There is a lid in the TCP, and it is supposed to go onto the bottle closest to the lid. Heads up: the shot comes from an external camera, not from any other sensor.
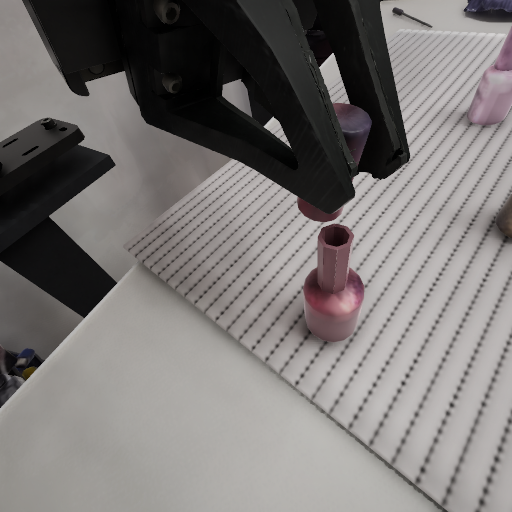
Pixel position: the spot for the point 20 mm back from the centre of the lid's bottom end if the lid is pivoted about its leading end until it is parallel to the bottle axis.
(319, 157)
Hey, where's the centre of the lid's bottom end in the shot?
(319, 206)
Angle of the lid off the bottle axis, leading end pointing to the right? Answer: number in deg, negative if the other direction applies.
-11
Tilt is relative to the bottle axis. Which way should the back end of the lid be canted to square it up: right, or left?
It should be canted left.
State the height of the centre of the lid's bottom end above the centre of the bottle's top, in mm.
6
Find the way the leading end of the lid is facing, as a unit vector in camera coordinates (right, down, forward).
[-0.01, 0.55, 0.84]
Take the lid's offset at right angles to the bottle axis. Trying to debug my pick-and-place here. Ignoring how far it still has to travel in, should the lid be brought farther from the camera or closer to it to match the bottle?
Closer
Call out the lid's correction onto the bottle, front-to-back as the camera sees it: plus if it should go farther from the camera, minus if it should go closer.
-9 mm
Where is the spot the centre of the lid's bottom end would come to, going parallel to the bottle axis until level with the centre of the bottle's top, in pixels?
(319, 217)
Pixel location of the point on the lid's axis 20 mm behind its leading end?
(332, 159)
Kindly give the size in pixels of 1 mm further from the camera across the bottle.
2.2
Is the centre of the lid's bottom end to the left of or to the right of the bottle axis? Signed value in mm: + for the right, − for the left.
-6
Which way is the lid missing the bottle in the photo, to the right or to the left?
It's missing it to the left.
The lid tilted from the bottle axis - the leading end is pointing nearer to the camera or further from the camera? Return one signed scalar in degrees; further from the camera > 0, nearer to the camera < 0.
3
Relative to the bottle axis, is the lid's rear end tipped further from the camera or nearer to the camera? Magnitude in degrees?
3° nearer
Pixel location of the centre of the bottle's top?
(335, 236)
